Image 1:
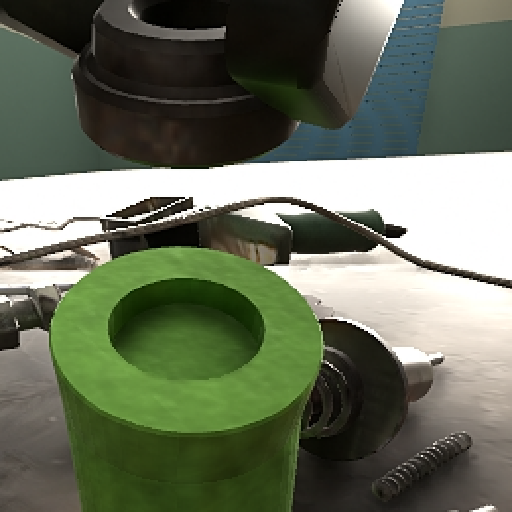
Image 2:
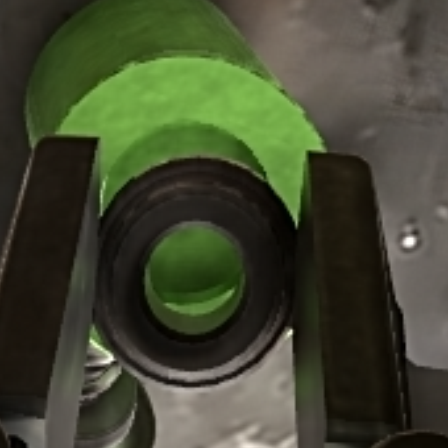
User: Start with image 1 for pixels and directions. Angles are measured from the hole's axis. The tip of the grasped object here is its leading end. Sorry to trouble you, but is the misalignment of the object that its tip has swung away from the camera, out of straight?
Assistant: Yes
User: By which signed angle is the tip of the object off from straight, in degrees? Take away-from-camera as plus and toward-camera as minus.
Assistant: +3°
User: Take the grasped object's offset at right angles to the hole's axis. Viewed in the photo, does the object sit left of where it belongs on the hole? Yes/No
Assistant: Yes
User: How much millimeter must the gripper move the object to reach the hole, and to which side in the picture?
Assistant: 2 mm to the right
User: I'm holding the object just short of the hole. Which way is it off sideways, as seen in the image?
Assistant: Left.
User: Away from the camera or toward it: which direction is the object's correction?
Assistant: Toward the camera.
